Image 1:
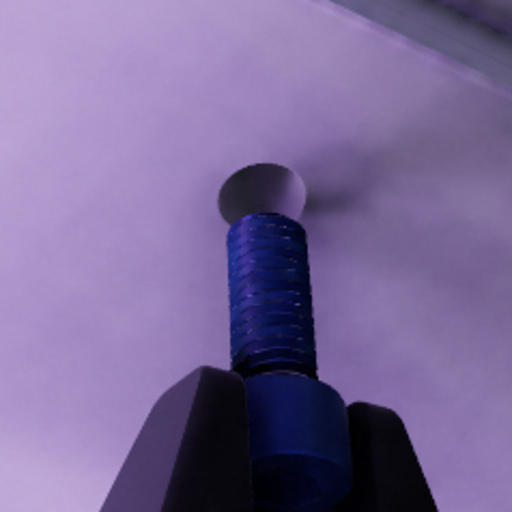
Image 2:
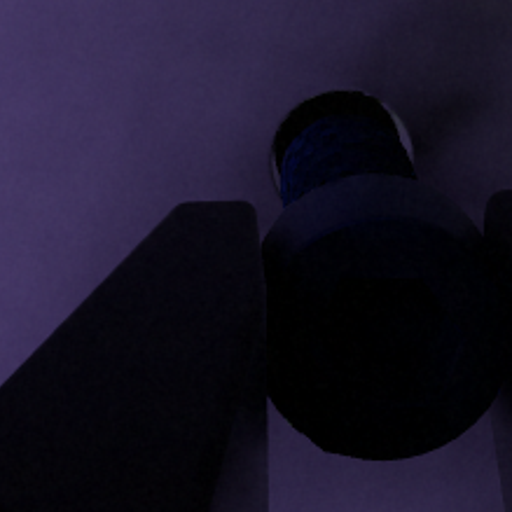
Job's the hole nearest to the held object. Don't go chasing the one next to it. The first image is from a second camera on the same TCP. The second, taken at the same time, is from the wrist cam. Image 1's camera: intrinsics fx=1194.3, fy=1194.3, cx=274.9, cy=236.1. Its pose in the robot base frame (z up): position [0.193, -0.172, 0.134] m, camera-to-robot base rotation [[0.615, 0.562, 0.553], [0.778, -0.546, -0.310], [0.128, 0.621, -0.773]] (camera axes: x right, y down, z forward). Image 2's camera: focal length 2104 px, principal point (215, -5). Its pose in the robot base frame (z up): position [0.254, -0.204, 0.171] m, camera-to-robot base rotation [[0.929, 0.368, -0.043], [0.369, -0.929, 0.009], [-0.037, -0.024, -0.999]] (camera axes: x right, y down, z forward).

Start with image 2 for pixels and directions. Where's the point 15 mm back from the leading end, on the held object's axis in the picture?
(363, 249)
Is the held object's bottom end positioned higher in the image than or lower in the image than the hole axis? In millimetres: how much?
0.6 mm lower
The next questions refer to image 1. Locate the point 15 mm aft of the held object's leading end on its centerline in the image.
(274, 359)
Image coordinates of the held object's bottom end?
(266, 235)
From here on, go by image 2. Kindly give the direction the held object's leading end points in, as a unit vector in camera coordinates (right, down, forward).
[-0.01, -0.19, 0.98]
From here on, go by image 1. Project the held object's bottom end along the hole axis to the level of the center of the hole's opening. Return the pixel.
(260, 203)
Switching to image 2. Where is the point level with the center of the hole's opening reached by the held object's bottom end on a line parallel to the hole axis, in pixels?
(342, 169)
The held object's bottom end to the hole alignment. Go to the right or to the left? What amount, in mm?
0.0 mm
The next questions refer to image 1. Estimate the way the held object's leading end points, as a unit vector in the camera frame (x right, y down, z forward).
[-0.06, -0.77, 0.63]
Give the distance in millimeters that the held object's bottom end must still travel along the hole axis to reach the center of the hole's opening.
5.3 mm
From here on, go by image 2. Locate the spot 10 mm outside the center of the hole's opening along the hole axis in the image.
(346, 170)
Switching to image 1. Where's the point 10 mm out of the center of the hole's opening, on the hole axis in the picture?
(274, 260)
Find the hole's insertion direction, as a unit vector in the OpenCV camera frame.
[-0.13, -0.62, 0.77]
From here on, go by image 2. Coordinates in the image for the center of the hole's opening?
(342, 161)
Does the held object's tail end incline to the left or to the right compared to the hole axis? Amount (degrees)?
3 degrees right
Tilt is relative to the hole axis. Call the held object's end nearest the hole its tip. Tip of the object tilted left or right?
Left
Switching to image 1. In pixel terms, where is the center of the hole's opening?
(262, 199)
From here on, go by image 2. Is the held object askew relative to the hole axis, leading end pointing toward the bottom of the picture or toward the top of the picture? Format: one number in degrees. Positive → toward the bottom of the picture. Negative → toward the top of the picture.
-12
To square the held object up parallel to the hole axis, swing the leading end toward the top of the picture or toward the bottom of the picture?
Down
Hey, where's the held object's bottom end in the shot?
(344, 174)
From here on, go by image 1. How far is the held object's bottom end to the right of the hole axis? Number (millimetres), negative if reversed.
-0.3
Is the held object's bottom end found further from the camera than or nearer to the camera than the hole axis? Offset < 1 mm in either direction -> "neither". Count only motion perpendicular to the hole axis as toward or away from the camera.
neither
